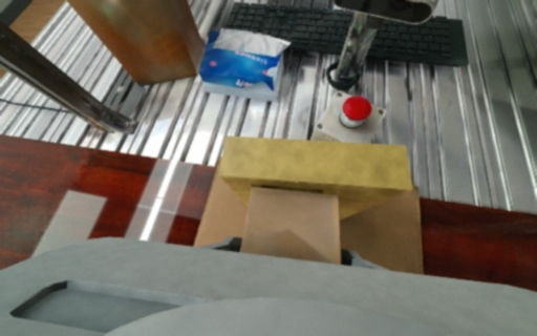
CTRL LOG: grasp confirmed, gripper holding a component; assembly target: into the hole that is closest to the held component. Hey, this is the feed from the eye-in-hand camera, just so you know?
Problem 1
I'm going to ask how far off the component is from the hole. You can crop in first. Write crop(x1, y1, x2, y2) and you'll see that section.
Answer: crop(200, 120, 390, 310)
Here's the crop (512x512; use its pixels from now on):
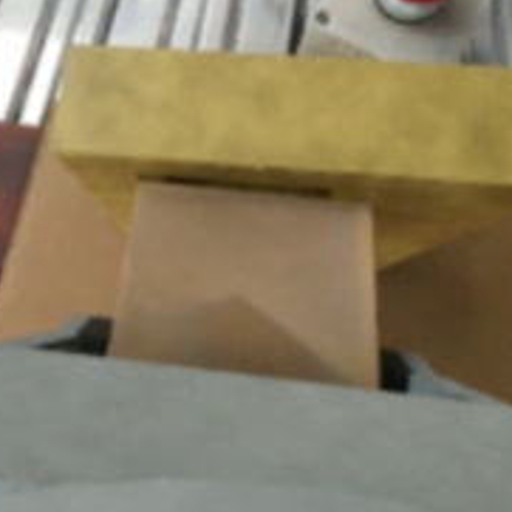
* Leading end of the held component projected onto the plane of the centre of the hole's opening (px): (249,204)
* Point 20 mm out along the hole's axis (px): (243,274)
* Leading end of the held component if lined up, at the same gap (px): (246,231)
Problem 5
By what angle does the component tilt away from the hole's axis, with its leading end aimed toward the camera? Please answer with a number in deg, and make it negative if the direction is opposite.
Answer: -8
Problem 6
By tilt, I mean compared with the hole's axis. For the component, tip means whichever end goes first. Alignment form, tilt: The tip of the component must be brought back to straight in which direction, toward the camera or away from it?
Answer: The tip must be brought back 8° toward the camera.
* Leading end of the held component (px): (247,228)
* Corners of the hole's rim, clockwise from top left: (134,173), (375,192), (330,234), (160,220)
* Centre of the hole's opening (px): (247,208)
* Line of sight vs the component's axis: 71°
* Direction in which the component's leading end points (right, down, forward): [0.13, -0.87, 0.47]
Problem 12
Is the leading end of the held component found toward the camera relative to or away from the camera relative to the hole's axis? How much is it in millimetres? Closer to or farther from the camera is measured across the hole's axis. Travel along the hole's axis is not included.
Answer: Can't tell exactly from this view: somewhere between 10.0 mm toward and 7.0 mm away. A closer look or another angle would help.
